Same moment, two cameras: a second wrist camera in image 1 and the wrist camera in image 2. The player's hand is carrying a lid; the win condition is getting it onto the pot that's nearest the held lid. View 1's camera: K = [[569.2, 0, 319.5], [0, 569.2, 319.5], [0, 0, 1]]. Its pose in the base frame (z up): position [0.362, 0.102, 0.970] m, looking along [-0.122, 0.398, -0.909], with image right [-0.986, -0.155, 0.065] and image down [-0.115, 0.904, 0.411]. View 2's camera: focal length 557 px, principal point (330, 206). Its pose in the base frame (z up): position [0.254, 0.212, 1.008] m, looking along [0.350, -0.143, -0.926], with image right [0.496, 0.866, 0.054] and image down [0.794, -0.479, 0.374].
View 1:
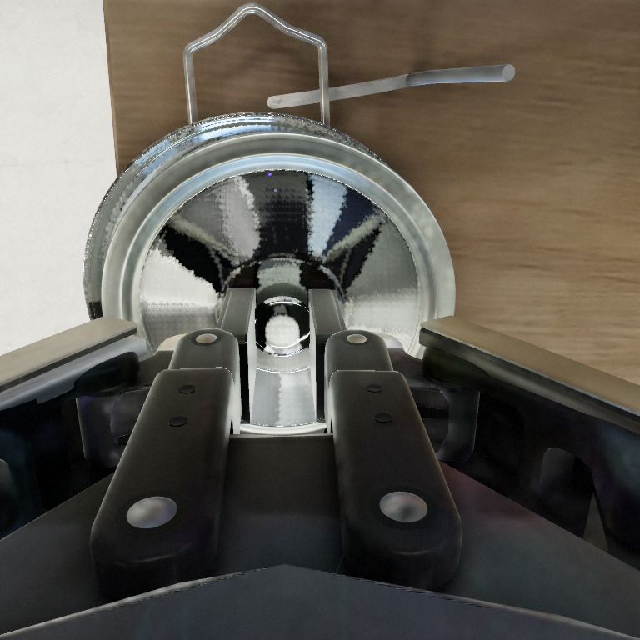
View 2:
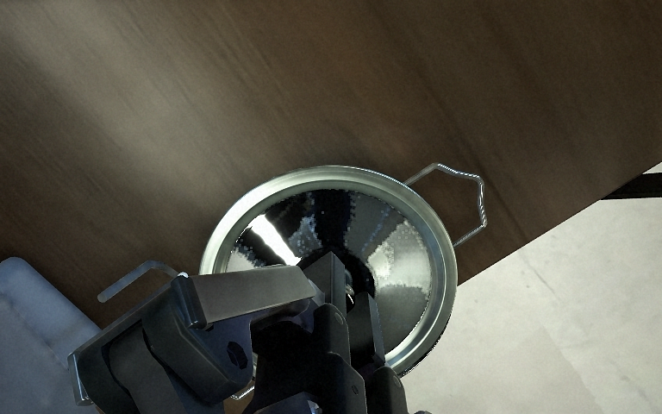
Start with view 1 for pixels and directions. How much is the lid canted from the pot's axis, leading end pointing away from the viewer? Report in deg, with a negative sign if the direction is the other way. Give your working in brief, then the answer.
Leading end at (282, 310)
10 mm back along its center line: (282, 325)
If it were straight, that would be at (282, 325)
The difference has a component of 0.5 px away from the viewer
At about 3.36 px/mm, that's 0.5 / 3.36 = 0.1 mm
Its rear end leans asin(0.1 / 10) = 1° that way, so its leading end points toward the viewer
So: -1
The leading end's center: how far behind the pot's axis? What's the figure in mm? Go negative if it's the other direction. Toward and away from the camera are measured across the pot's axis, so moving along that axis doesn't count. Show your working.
View 1: leading end at (282, 310), pot at (263, 297)
View 2: leading end at (329, 286), pot at (329, 299)
Let g be the gap along the axis, d the offset away from view 1's camera, and s the offset to the right in view 1
s ≈ 5.3 mm
In view 1 it looks 3.3 mm out along the axis: 0.38 g + 0.93 d - 0.04 s = 3.3
In view 2 it looks -5.0 mm out along the axis: 0.52 g - 0.43 d - 0.73 s = -5.0
Solving: g = 0.7 mm, d = 3.5 mm
So: 3.5
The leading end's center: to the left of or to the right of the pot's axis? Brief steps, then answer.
Leading end at (282, 310), pot at (263, 297)
Gap along the axis ≈ 0.8 mm
Pushed straight on, it lands at (282, 309)
Its miss has a component of 18.7 px to the right
Scale that way ≈ 3.51 px/mm
Offset = 18.7 / 3.51 = 5.3 mm
So: Right
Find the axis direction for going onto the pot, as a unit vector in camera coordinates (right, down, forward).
[-0.06, -0.41, 0.91]
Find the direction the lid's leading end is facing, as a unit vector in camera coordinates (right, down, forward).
[-0.06, -0.42, 0.90]
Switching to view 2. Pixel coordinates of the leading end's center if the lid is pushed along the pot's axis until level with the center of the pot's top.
(329, 284)
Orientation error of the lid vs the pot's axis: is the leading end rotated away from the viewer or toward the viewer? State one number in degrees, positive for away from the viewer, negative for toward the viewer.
0
